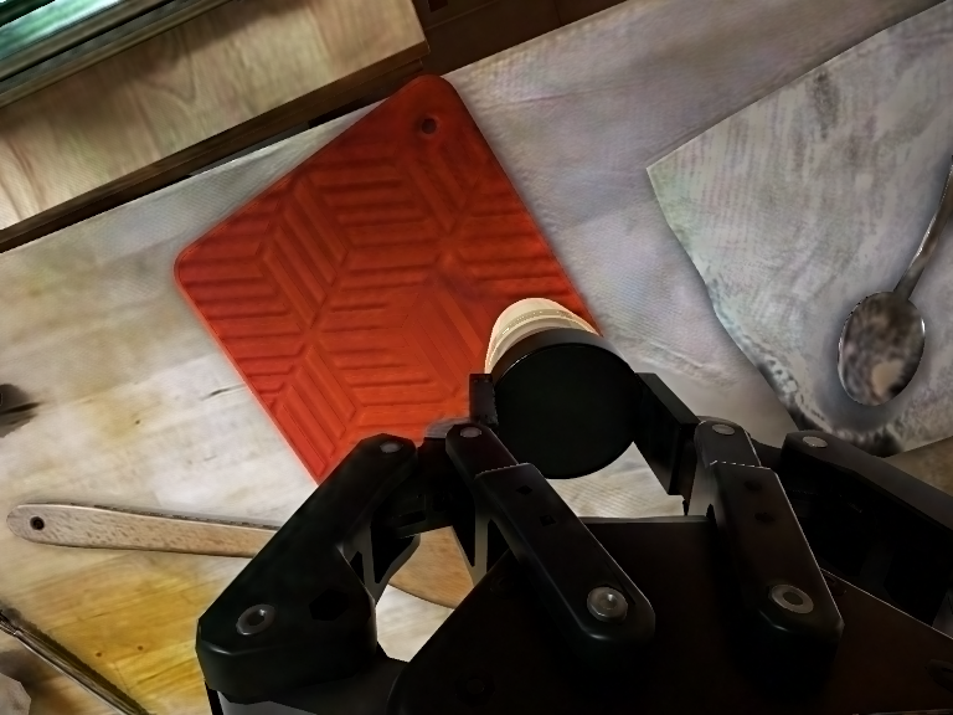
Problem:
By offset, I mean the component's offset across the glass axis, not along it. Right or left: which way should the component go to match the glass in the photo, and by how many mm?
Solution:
Left, 2 mm
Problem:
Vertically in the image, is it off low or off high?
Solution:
Low
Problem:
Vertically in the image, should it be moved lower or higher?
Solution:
Higher
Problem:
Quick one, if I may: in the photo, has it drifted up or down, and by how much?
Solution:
Down, 3 mm
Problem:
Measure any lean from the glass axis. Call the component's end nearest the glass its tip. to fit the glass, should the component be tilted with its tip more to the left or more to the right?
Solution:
right
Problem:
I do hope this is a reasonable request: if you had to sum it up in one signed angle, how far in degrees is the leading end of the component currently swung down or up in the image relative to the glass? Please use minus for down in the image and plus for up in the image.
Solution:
+15°
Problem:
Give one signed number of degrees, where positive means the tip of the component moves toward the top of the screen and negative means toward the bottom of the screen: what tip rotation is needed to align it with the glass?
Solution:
-15
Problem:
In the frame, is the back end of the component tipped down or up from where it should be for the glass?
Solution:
down
